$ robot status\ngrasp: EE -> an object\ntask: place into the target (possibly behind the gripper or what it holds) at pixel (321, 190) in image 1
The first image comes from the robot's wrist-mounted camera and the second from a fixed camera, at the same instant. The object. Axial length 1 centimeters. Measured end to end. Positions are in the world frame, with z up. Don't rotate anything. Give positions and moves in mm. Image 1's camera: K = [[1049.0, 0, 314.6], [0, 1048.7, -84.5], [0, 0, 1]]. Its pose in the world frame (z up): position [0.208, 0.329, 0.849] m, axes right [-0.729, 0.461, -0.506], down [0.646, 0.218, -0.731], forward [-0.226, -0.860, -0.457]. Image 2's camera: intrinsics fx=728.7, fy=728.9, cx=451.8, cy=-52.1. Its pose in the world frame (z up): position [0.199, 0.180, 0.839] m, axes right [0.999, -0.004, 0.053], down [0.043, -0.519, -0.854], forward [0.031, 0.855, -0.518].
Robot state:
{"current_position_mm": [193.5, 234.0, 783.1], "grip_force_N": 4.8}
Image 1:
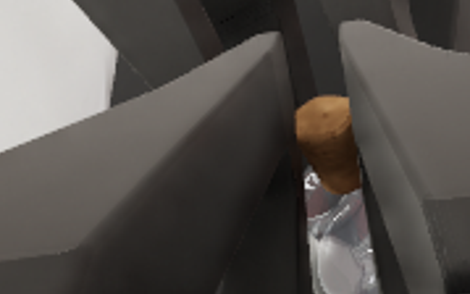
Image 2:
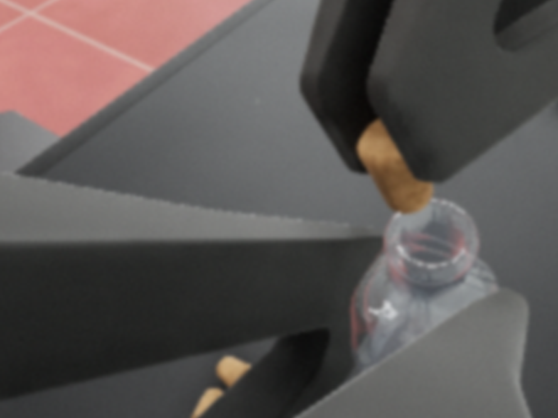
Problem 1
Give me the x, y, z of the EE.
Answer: [193.5, 234.0, 783.1]
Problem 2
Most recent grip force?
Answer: 4.8 N
